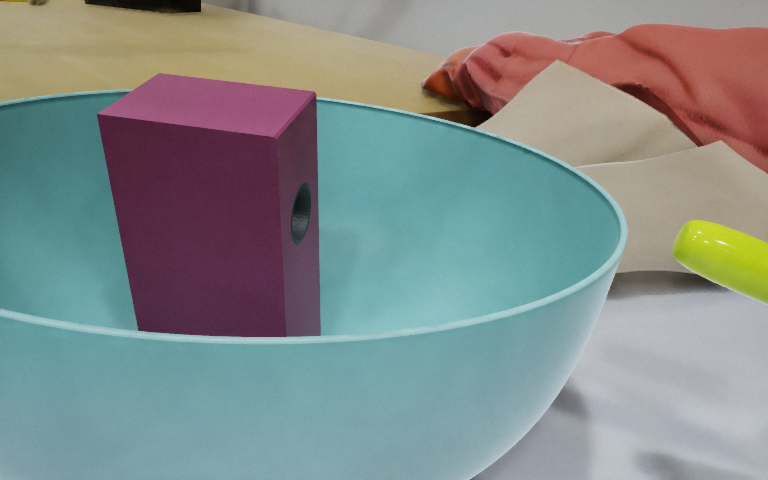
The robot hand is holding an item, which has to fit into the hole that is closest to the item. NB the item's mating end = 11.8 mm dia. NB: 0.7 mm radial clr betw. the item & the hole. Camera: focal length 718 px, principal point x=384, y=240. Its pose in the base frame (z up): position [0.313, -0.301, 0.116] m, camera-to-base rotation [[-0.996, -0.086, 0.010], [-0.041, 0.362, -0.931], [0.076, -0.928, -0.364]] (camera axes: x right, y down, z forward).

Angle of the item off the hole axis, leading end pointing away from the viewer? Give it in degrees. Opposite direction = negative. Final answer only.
-2

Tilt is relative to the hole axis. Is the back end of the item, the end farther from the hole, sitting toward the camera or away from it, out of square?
Away from it

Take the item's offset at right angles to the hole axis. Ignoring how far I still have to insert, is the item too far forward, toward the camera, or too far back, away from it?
It's too far forward.

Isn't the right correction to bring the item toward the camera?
No

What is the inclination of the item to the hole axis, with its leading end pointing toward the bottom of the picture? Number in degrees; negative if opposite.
-15

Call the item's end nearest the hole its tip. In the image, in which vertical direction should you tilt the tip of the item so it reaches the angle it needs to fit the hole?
Down

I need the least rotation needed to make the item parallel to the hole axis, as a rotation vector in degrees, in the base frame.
[3, 15, 3]

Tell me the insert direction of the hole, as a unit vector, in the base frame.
[0.98, -0.18, 0.00]

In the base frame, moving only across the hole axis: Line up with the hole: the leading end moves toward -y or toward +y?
-y
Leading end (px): x=679, y=237
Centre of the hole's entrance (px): x=301, y=213
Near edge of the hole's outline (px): x=293, y=213
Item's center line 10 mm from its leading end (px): x=725, y=256
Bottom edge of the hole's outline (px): x=297, y=240
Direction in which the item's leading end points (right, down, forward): [-0.91, -0.40, 0.13]
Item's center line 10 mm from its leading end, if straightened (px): x=730, y=244
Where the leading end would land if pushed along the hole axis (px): x=297, y=183
